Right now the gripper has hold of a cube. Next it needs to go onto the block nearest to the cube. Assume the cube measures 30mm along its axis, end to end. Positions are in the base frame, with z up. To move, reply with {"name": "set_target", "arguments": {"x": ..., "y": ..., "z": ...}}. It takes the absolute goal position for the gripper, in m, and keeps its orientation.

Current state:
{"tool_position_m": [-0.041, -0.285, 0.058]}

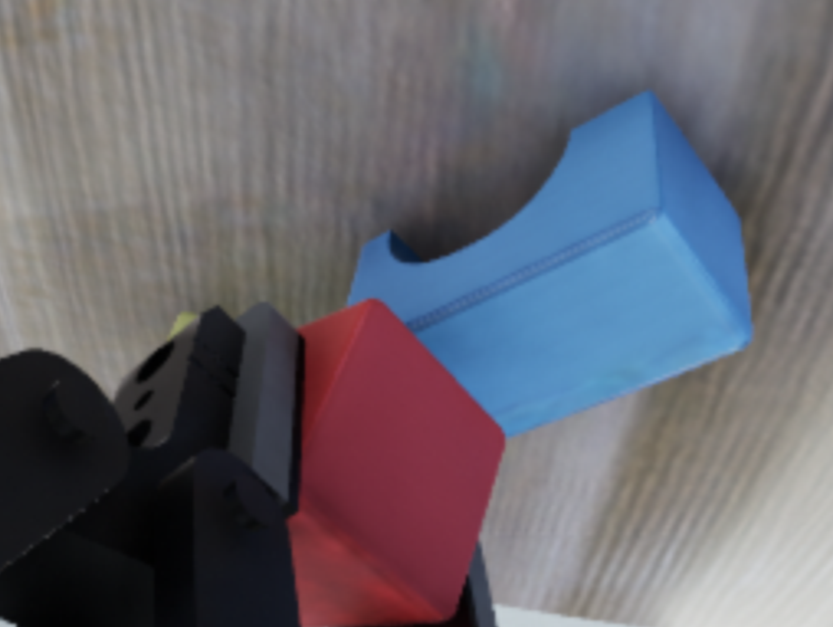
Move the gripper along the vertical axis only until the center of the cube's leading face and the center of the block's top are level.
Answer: {"name": "set_target", "arguments": {"x": -0.041, "y": -0.285, "z": 0.044}}

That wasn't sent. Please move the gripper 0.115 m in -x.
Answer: {"name": "set_target", "arguments": {"x": -0.156, "y": -0.285, "z": 0.058}}
